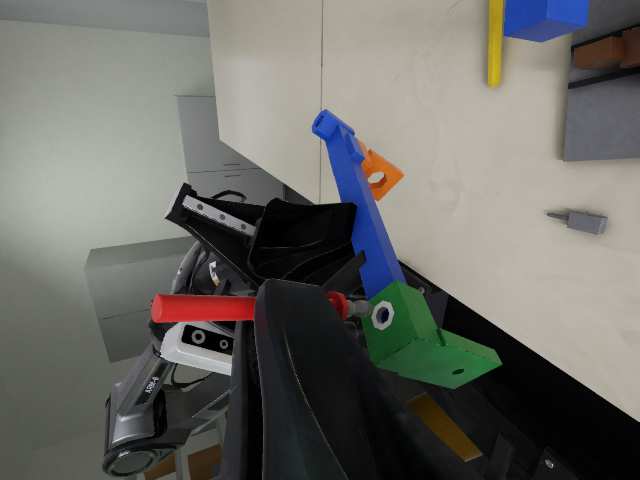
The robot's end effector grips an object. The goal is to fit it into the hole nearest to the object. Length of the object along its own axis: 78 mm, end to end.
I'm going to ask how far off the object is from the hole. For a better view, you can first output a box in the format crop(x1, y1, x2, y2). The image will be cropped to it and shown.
crop(300, 240, 400, 340)
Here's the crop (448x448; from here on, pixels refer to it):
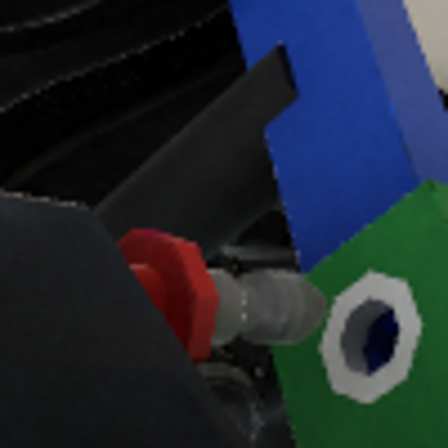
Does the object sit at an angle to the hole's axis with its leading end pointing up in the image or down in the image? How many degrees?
up, 13°
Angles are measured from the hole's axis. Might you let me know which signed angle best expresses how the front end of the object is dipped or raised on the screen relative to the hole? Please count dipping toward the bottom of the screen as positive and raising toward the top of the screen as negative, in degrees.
-13°
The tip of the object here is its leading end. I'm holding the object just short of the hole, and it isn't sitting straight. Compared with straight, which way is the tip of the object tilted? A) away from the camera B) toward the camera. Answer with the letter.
A
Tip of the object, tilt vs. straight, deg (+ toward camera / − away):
-11°
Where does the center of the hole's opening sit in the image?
(370, 336)
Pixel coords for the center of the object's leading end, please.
(314, 307)
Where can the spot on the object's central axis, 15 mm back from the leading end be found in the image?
(195, 307)
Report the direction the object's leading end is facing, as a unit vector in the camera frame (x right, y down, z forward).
[0.72, 0.14, 0.68]
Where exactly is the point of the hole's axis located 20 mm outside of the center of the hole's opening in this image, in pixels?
(202, 273)
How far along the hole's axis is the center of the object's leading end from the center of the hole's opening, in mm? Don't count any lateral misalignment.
7.2 mm
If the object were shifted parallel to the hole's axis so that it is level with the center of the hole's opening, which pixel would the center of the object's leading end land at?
(371, 329)
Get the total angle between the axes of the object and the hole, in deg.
16°
